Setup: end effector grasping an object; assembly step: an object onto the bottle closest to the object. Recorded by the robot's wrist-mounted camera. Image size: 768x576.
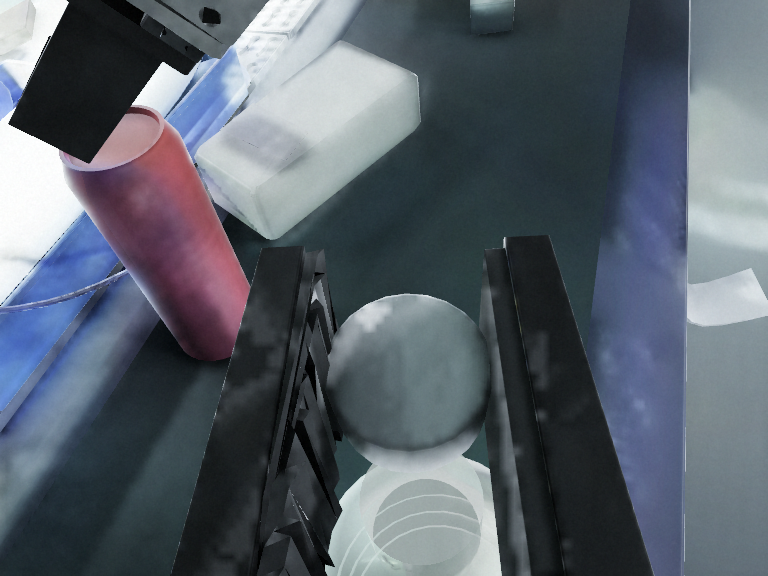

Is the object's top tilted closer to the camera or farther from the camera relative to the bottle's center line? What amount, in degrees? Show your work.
Lower end at [411, 398]
10 mm back along its center line: [408, 374]
If it were straight, that would be at [406, 367]
The difference has a component of 7.3 px closer to the camera
At about 5.76 px/mm, that's 7.3 / 5.76 = 1.3 mm
Its top leans asin(1.3 / 10) = 7° that way, so its lower end points farther from the camera
Final answer: 7° closer
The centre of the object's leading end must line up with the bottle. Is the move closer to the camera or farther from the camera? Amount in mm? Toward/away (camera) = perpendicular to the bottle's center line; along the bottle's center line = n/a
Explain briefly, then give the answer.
Lower end at [411, 398], bottle at [420, 498]
Gap along the axis ≈ 16.8 mm
Pushed straight on, it lands at [417, 439]
Its miss has a component of 58.6 px farther from the camera
Scale that way ≈ 5.36 px/mm
Offset = 58.6 / 5.36 = 10.9 mm
Final answer: 10.9 mm closer
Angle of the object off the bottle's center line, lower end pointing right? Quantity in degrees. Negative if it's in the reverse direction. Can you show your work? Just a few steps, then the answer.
Lower end at [411, 398]
10 mm back along its center line: [408, 374]
If it were straight, that would be at [406, 367]
The difference has a component of 0.7 px right
At about 6.58 px/mm, that's 0.7 / 6.58 = 0.1 mm
Its top leans asin(0.1 / 10) = 1° that way, so its lower end points left
Final answer: -1
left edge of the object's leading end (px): [336, 408]
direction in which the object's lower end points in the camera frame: [0.08, 0.51, 0.86]
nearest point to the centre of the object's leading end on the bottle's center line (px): [415, 462]
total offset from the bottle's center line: 11.0 mm
